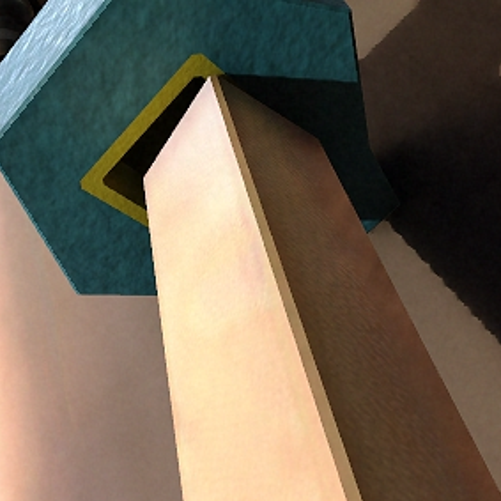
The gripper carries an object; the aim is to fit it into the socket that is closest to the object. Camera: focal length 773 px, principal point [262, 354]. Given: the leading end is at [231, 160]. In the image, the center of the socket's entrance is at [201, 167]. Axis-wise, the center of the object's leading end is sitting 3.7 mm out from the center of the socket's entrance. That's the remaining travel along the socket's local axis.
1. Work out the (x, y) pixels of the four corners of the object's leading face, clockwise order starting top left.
[211, 70], [320, 139], [247, 236], [140, 180]
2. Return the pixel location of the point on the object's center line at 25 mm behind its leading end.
[246, 209]
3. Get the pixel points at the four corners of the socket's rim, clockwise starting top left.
[197, 72], [297, 153], [204, 245], [99, 182]
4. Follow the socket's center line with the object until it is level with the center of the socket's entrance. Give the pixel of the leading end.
[227, 151]
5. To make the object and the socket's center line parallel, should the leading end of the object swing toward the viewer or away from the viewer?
Toward
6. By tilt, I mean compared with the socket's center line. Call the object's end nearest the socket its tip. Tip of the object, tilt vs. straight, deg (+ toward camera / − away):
-9.6°
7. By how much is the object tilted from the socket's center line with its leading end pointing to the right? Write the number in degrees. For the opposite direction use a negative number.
4.0
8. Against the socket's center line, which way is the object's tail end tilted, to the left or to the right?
Left
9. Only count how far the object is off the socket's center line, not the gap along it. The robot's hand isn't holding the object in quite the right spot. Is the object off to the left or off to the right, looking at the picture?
It's off to the right.
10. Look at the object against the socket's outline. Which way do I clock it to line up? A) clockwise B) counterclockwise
A
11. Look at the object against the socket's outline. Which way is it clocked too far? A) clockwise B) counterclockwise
B
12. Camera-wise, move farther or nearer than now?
Farther
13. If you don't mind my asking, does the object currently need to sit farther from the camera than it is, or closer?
farther
